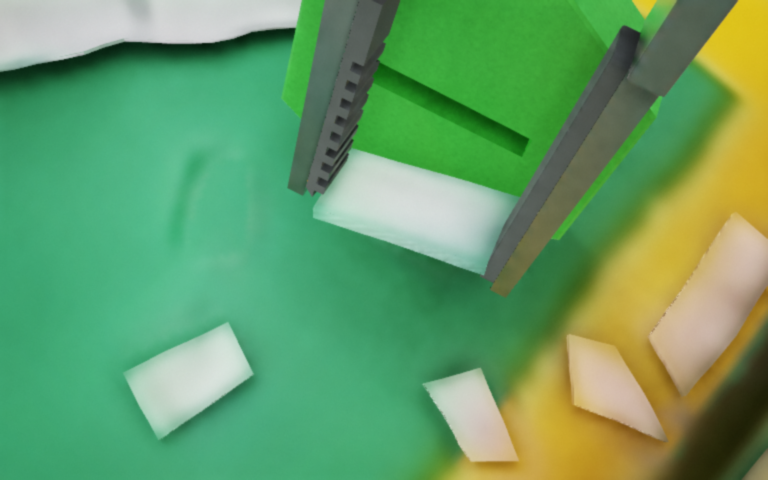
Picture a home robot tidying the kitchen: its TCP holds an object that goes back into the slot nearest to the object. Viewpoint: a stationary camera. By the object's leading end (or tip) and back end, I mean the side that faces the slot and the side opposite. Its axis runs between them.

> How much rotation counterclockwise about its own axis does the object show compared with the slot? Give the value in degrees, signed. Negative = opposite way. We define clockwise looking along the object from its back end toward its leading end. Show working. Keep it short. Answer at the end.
Across its leading end, its midline runs from [353, 149] to [519, 202]
Matched to the slot, that would run from [356, 135] to [513, 215]
So it's rolled about 13° counterclockwise
Final answer: 13

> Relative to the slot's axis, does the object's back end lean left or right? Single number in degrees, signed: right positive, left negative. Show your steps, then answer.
Leading end at [434, 175]
20 mm back along its center line: [400, 239]
If it were straight, that would be at [400, 240]
The difference has a component of 0.1 px right
At about 5.03 px/mm, that's 0.1 / 5.03 = 0.0 mm
Its back end leans asin(0.0 / 20) = 0° that way
Final answer: 0

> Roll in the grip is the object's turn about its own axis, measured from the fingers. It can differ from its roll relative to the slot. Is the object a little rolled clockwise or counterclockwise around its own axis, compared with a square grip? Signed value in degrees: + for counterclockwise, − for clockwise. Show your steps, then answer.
Across its leading end, its midline runs from [353, 149] to [519, 202]
Square in the fingers, that would run from [355, 137] to [514, 213]
So it's rolled about 12° counterclockwise
Final answer: 12

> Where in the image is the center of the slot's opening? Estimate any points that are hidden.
[447, 108]

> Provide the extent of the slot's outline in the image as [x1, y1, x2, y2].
[364, 58, 532, 157]

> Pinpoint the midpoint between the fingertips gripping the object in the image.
[407, 220]

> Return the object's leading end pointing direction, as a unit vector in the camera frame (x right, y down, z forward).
[0.37, -0.69, 0.62]

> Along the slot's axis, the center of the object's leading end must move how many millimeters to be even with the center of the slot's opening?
20.9 mm

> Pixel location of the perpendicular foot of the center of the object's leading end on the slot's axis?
[415, 166]
